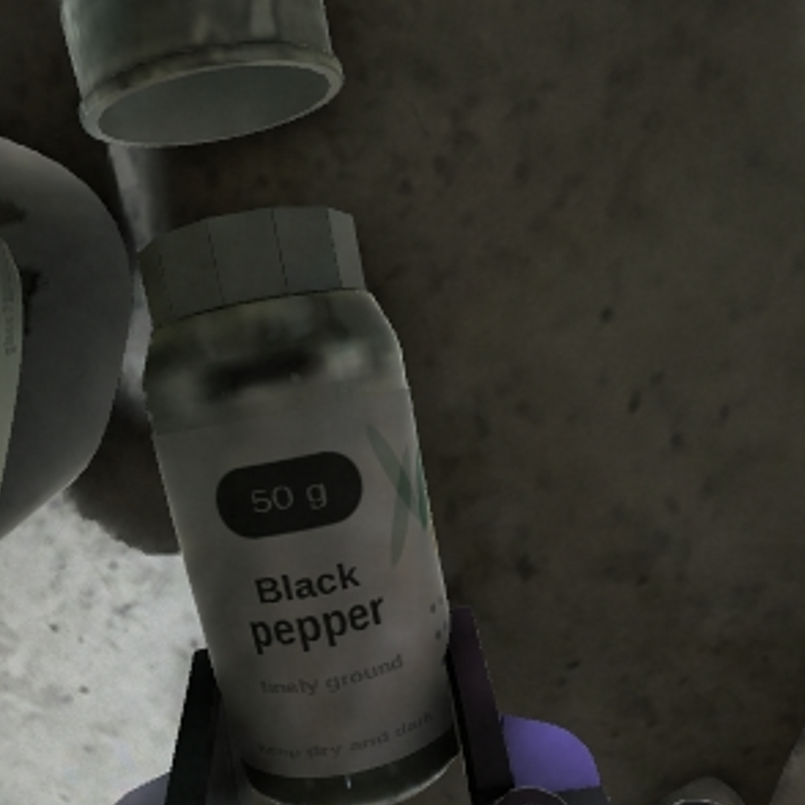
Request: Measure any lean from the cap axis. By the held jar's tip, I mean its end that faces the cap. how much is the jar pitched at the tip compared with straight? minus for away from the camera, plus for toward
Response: -7°
